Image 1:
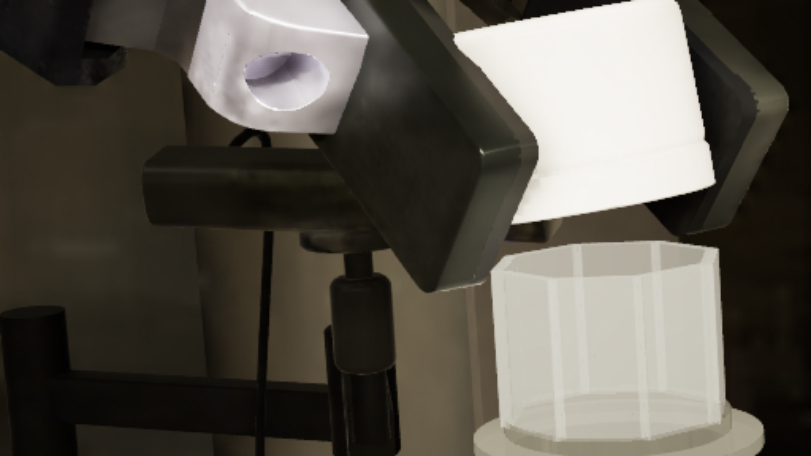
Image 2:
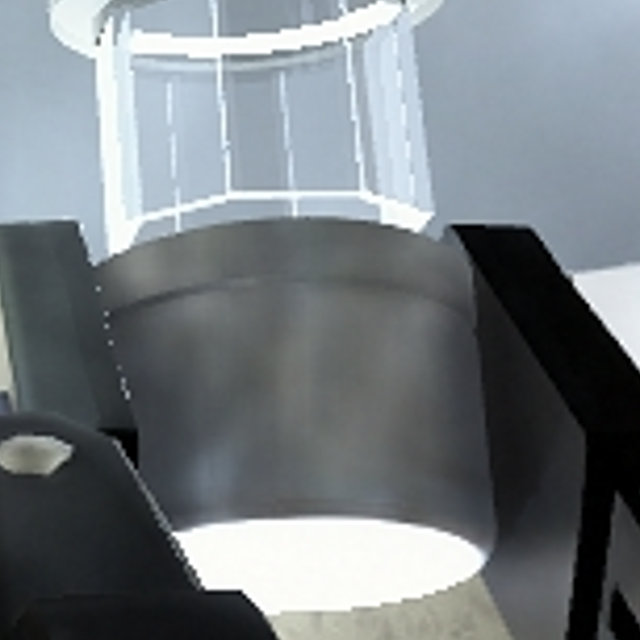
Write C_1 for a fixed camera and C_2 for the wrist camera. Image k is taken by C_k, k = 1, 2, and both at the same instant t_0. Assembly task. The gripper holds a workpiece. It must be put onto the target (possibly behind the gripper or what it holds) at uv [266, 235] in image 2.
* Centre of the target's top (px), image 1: (605, 259)
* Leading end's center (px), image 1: (576, 208)
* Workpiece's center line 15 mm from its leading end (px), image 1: (554, 77)
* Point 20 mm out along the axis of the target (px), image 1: (595, 81)
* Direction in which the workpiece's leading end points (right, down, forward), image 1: [0.17, 0.98, 0.04]
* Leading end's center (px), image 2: (266, 294)
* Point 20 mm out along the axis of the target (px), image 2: (288, 484)
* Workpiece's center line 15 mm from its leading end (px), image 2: (283, 481)
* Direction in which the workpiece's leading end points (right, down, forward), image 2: [0.00, -0.87, 0.49]
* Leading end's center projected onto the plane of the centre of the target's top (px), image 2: (260, 225)
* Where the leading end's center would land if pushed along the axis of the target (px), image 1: (579, 257)
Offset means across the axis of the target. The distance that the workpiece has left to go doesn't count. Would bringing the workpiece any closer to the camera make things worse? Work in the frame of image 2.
Yes
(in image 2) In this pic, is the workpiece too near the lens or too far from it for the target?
Too near
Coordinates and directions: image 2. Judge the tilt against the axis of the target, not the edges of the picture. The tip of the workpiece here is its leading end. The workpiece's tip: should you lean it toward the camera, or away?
toward
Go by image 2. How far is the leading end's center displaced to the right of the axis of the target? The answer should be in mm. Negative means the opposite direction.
-0.4
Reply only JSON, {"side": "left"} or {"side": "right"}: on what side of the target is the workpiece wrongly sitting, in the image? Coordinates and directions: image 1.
{"side": "left"}
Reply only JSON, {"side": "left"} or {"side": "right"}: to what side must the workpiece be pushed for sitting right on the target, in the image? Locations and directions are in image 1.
{"side": "right"}
